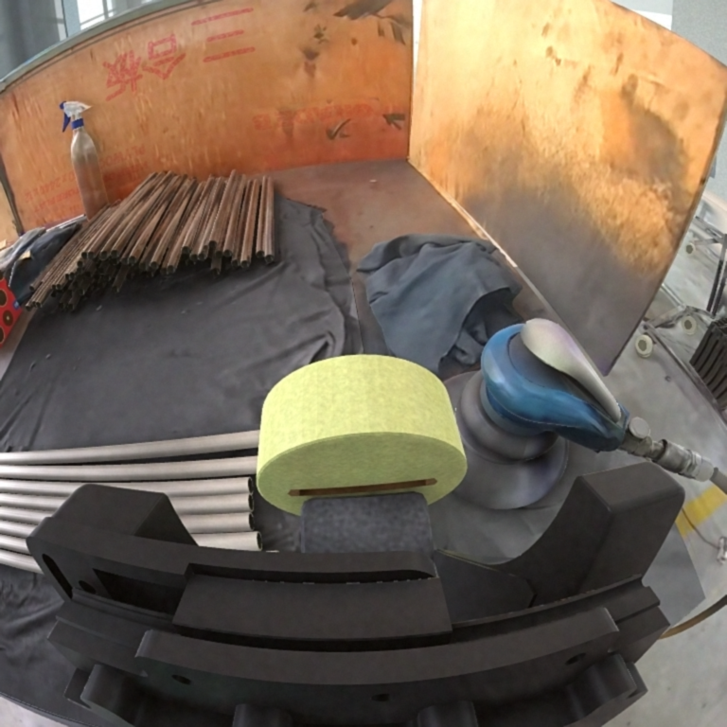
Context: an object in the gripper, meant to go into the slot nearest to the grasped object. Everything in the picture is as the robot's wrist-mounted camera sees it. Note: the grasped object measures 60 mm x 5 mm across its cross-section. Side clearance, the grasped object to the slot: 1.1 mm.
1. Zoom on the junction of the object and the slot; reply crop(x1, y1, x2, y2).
crop(250, 370, 520, 640)
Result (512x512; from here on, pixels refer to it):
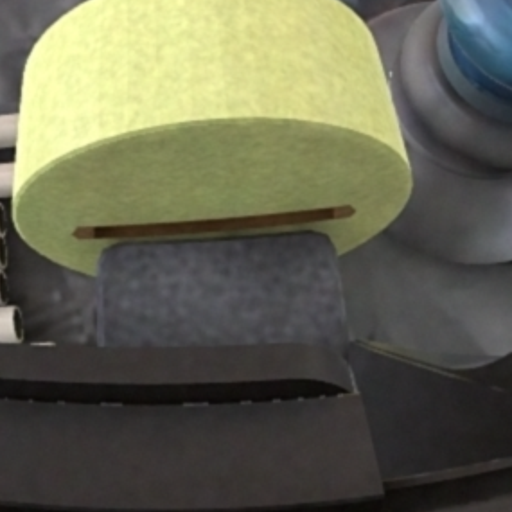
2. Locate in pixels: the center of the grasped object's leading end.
(215,237)
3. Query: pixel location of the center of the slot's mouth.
(214,225)
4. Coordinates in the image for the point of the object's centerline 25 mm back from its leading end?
(223,334)
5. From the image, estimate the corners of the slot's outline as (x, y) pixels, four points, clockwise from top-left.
(86,227), (342,206), (338,218), (91,238)
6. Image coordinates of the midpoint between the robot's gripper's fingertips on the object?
(222,363)
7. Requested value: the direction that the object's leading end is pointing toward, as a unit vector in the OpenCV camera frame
[-0.07, -0.79, 0.61]
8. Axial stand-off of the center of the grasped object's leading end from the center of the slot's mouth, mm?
0.6 mm
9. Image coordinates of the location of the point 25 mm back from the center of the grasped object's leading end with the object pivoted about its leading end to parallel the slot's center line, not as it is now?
(224,332)
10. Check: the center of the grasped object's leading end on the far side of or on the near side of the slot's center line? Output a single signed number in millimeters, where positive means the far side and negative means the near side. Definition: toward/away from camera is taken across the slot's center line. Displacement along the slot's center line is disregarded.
6.2
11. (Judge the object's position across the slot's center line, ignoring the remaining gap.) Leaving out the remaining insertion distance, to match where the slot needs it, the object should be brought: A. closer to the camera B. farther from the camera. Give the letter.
A
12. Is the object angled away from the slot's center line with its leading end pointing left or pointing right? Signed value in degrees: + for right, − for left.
1
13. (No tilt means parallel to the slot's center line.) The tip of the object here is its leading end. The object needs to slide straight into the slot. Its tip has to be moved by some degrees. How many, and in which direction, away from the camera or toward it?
5 degrees, away from the camera.
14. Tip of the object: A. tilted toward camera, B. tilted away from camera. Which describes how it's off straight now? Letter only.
A
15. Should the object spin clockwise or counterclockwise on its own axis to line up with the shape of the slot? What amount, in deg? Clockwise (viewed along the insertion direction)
counterclockwise, 1°
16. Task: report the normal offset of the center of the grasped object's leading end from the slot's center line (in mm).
6.2 mm
